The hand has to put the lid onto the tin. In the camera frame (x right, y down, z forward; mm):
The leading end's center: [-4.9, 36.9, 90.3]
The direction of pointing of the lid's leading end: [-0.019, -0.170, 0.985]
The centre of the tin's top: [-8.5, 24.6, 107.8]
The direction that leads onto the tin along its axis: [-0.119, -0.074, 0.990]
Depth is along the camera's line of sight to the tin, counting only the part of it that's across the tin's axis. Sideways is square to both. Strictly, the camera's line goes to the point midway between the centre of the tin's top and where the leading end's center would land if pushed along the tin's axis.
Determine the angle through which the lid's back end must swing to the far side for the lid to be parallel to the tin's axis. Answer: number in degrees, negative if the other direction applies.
-5
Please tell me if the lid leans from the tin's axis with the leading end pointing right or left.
right
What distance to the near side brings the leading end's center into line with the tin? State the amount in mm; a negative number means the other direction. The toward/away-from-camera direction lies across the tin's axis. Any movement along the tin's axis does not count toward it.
11
